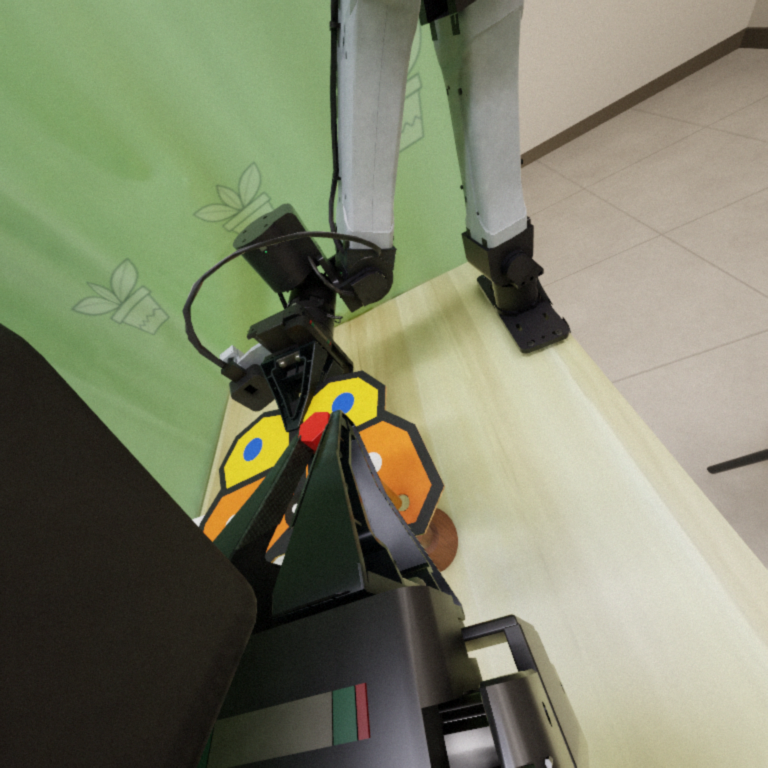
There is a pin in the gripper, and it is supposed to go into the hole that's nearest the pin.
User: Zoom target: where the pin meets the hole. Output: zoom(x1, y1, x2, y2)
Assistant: zoom(370, 450, 470, 550)
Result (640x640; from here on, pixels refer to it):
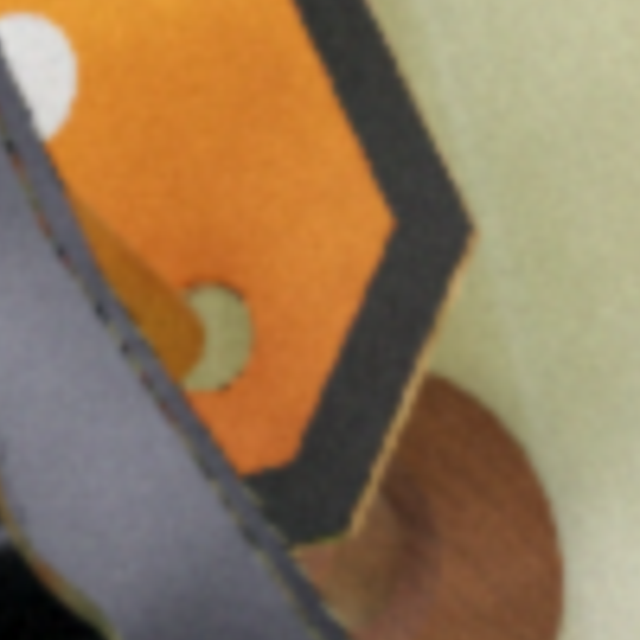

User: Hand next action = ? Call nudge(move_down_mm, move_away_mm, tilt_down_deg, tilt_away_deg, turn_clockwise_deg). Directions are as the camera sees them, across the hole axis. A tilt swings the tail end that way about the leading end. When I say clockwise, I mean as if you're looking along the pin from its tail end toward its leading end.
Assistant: nudge(-2.3, -0.4, 9, -8, 0)
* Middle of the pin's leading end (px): (173, 350)
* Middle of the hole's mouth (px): (203, 336)
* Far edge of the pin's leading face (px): (141, 333)
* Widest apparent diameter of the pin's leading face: 90 px
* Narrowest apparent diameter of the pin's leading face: 73 px
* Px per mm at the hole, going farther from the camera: 9.8
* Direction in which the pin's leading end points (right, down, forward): [0.46, 0.66, 0.59]
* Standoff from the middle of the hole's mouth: 3.8 mm
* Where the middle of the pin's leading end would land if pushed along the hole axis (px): (189, 358)
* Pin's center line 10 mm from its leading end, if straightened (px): (129, 327)
